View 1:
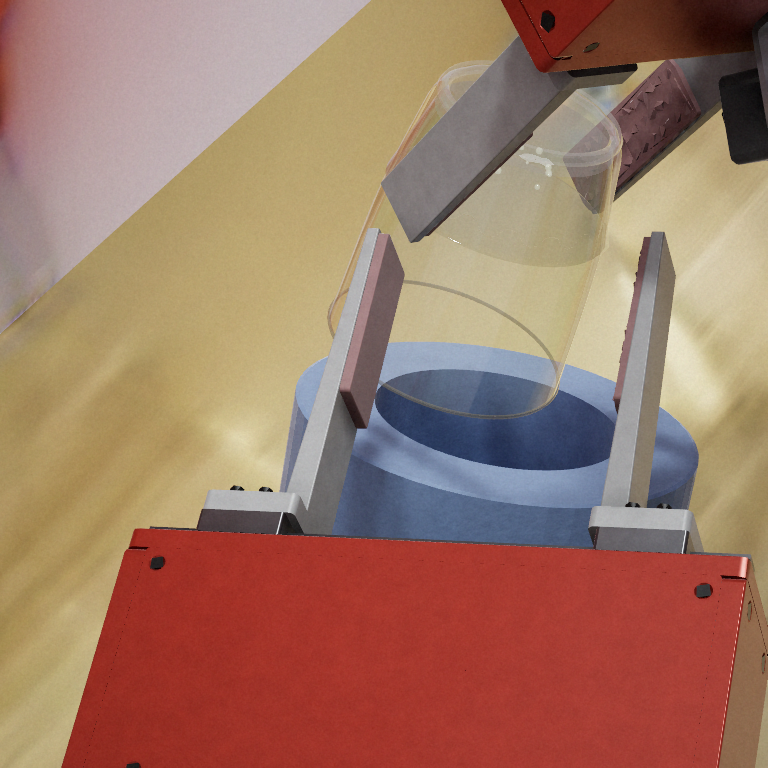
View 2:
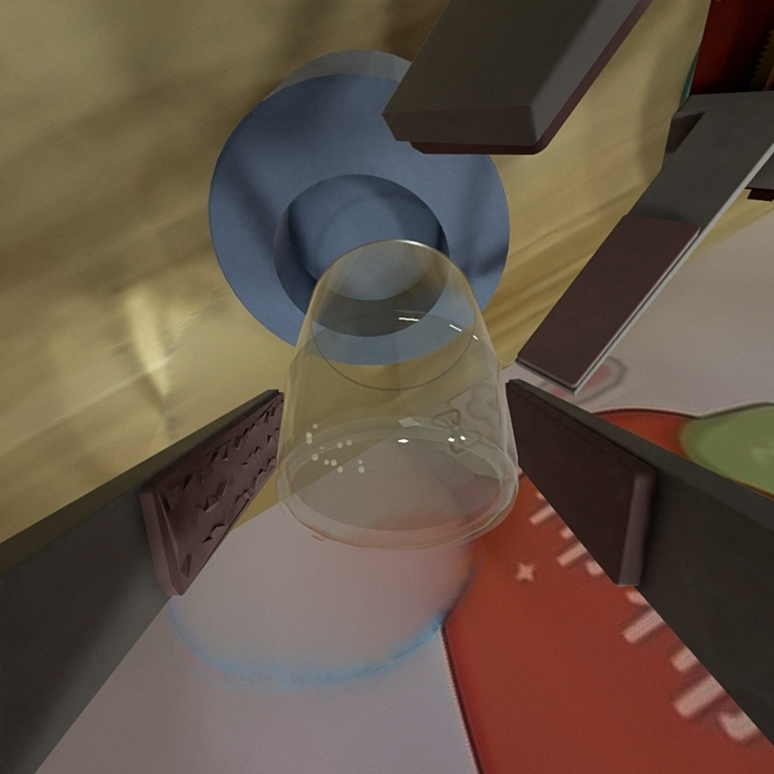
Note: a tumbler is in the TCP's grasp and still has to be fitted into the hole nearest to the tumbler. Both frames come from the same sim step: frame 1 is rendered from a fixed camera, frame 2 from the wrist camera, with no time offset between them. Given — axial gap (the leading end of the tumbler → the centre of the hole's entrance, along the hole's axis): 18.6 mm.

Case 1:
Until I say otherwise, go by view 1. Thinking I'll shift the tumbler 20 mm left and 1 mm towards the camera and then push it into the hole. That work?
No. That move goes the wrong way. Swing the tumbler's rear end 9° left and 9° away from the camera, pivoting on its leading end. Move the tumbler 20 mm right and 1 mm towards the camera. Then slide it straight in.

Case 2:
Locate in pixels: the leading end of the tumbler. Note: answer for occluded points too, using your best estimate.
[443, 348]

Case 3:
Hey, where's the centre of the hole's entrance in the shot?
[497, 417]

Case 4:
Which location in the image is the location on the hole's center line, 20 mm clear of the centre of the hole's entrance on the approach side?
[509, 357]

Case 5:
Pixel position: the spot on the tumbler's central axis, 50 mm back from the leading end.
[494, 208]

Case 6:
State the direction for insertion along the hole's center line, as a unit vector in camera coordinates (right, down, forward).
[-0.16, 0.92, 0.36]

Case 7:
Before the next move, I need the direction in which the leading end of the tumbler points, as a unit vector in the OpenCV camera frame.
[-0.29, 0.82, 0.50]

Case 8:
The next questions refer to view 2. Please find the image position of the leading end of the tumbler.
[392, 327]

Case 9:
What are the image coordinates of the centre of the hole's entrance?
[362, 273]

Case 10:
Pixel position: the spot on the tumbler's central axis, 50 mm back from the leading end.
[394, 405]

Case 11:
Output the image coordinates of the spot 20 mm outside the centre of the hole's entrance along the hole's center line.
[360, 302]

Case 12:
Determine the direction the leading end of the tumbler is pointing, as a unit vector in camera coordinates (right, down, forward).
[0.00, -0.65, 0.76]

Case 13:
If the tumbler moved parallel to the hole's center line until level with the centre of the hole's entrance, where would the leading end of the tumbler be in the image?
[392, 301]

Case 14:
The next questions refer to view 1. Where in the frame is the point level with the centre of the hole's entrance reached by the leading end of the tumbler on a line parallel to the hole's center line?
[433, 404]

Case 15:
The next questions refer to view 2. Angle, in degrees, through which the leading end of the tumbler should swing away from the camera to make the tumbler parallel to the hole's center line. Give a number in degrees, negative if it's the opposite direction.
-12
